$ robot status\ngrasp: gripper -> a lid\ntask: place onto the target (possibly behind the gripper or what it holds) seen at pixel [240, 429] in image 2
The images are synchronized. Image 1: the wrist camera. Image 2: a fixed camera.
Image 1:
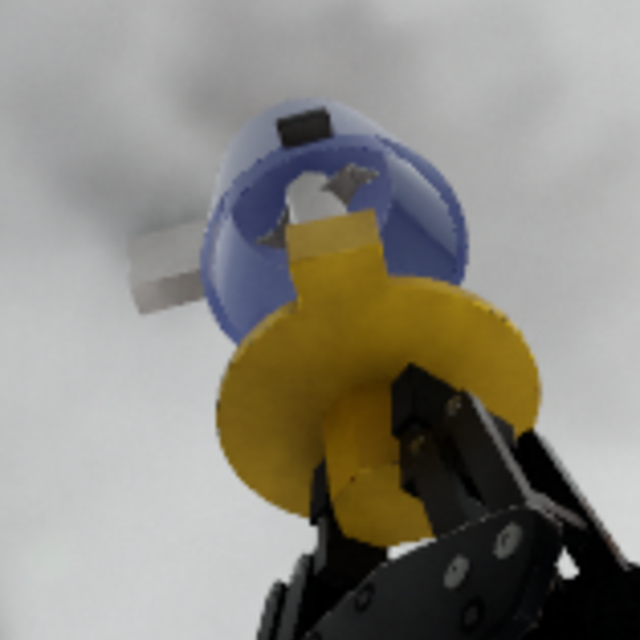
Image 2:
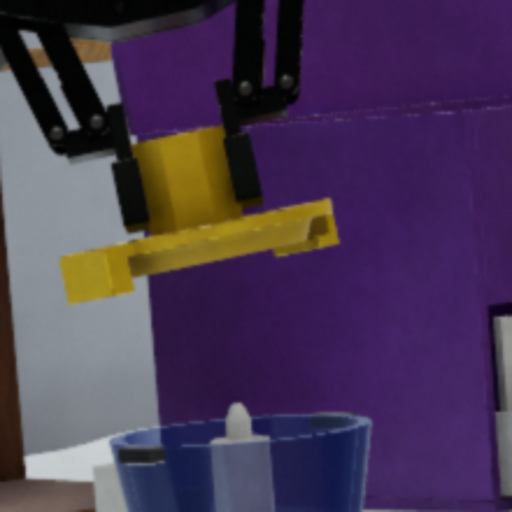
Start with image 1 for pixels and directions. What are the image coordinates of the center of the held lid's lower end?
[375, 384]
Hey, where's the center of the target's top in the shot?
[339, 267]
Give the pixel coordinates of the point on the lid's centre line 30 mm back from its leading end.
[392, 483]
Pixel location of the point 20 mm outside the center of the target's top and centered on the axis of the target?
[355, 309]
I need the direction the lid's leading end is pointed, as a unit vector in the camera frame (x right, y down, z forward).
[-0.14, -0.72, 0.68]
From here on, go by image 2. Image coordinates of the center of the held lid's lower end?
[207, 273]
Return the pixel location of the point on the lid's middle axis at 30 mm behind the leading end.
[183, 158]
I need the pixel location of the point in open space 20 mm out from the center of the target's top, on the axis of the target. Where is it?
[234, 352]
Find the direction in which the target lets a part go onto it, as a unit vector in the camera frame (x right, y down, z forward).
[0.09, 0.99, 0.09]
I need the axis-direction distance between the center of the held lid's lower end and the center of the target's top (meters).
0.041 m
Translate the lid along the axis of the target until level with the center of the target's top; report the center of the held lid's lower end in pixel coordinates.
[219, 432]
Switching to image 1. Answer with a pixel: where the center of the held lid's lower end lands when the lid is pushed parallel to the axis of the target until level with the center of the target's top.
[340, 290]
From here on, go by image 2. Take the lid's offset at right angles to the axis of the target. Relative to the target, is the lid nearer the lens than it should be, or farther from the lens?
Nearer
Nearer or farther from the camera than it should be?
nearer
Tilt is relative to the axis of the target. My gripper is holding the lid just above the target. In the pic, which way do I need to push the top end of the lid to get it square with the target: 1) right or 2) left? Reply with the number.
1
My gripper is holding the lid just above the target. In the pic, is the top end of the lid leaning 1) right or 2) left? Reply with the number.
2
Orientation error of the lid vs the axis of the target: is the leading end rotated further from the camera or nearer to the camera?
Nearer
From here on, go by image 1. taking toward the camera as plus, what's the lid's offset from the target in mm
-6 mm
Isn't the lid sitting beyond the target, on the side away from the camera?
Yes
